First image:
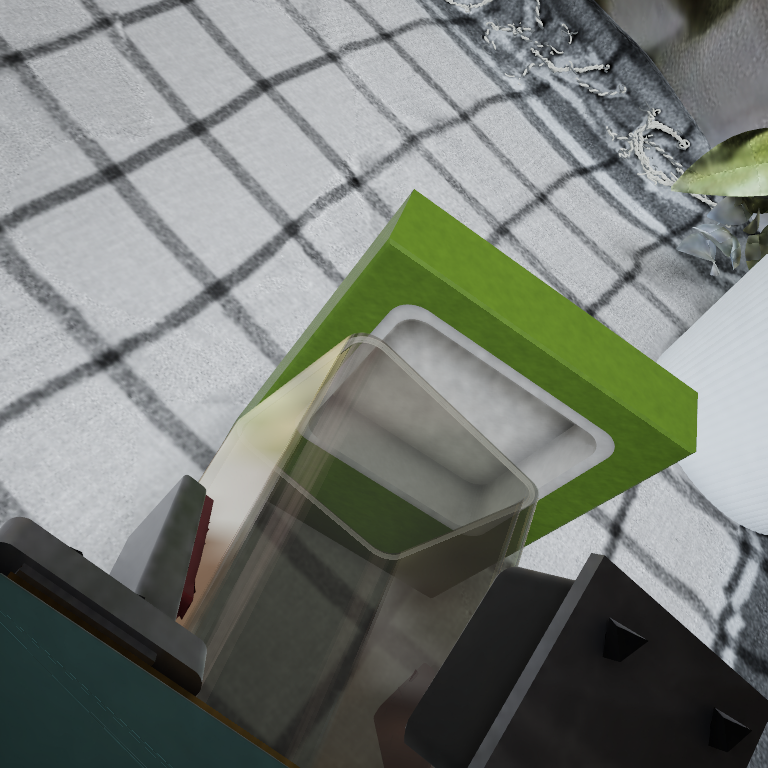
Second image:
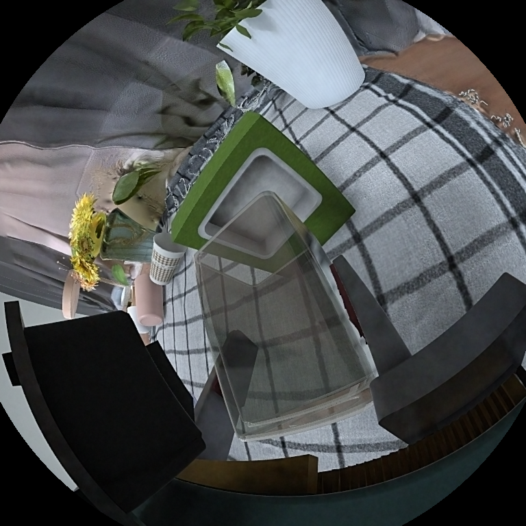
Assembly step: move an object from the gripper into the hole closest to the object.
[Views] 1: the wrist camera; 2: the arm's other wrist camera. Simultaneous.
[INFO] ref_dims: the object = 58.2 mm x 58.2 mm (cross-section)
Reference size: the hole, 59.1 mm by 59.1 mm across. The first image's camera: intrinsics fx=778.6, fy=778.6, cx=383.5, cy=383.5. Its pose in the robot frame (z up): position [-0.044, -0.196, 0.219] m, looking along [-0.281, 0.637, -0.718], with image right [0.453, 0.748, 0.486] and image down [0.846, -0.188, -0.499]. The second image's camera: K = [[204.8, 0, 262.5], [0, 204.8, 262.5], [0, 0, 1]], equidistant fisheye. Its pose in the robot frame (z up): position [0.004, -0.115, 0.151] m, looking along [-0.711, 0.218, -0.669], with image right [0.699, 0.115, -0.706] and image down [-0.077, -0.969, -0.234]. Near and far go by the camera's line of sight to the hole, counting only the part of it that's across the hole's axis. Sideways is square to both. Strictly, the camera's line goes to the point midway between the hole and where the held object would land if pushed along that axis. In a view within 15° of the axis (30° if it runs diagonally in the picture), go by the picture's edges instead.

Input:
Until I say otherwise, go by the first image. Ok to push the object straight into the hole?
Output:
No. Tilt the object's tail end 3° right and 3° to the far side, pivoting on its leading end. Roll it 10° counterclockwise, as seen from its tail end. Shift the object 13.1 mm right and 6.8 mm to the far side. Then push it straight in.
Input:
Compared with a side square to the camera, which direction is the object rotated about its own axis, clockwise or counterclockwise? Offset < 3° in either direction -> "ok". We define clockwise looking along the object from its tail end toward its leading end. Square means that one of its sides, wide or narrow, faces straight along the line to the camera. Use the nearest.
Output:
clockwise
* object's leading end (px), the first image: (378, 460)
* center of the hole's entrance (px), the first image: (442, 436)
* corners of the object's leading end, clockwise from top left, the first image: (226, 428), (366, 322), (550, 496), (388, 563)
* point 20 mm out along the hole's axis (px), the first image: (423, 495)
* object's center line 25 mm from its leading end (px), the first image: (340, 540)
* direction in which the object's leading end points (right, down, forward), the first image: [0.32, -0.63, 0.70]
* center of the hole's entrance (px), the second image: (264, 213)
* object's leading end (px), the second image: (259, 248)
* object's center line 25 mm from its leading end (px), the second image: (273, 282)
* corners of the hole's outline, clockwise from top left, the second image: (260, 150), (320, 199), (267, 257), (200, 232)
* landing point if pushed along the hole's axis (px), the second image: (248, 229)
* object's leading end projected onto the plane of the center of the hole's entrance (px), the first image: (401, 402)
